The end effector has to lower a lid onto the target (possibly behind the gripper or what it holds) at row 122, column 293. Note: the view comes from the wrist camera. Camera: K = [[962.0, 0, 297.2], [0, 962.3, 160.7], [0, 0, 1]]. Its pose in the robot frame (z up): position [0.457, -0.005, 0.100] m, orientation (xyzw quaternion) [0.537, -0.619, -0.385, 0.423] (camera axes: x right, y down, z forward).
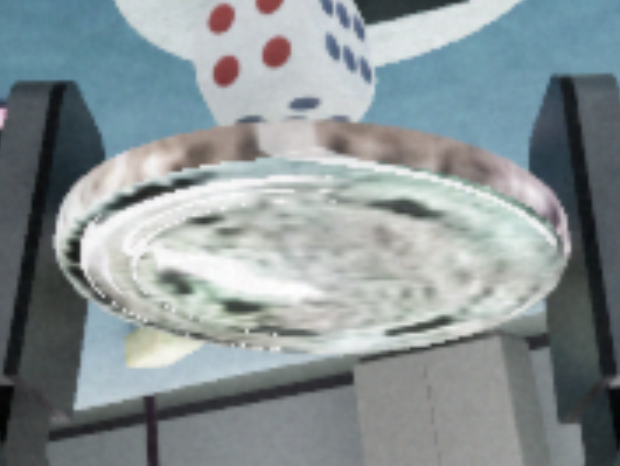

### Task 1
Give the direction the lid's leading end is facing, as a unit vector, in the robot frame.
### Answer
[-0.16, -0.12, -0.98]

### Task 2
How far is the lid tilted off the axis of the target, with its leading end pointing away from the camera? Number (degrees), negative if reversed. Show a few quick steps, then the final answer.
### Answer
If it were straight, the lid would be seen about 75° from end-on
It's seen about 66° from end-on
Its rear end leans 75 - 66 = 9° nearer to the camera, so its leading end points further from the camera
Final answer: +9

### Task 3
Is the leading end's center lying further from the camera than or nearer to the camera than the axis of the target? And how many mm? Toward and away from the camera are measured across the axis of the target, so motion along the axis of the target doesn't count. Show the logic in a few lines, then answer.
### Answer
Leading end at [311, 248], target at [293, 122]
Gap along the axis ≈ 15.6 mm
Pushed straight on, it lands at [297, 129]
Its miss has a component of 7.9 px further from the camera
Scale that way ≈ 3.04 px/mm
Offset = 7.9 / 3.04 = 2.6 mm
Final answer: 2.6 mm further

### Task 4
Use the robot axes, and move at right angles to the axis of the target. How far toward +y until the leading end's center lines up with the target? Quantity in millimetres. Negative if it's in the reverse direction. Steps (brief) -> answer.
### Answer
Move to the right ≈ -0.3 mm, along [-0.02, -1.00, 0.00]
Move further from the camera ≈ -2.6 mm, along [-1.00, 0.02, 0.00]
y: -0.3 × -1.0 + -2.6 × 0.02 = 0.2 mm
Final answer: +0.2

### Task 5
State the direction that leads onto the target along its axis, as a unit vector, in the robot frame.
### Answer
[0.00, 0.00, -1.00]

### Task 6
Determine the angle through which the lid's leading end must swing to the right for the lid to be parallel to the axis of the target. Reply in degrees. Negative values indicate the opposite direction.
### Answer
-7

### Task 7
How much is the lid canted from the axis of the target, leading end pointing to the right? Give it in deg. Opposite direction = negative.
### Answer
+7
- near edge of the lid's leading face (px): [302, 120]
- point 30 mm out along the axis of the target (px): [322, 366]
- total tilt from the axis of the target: 11 degrees
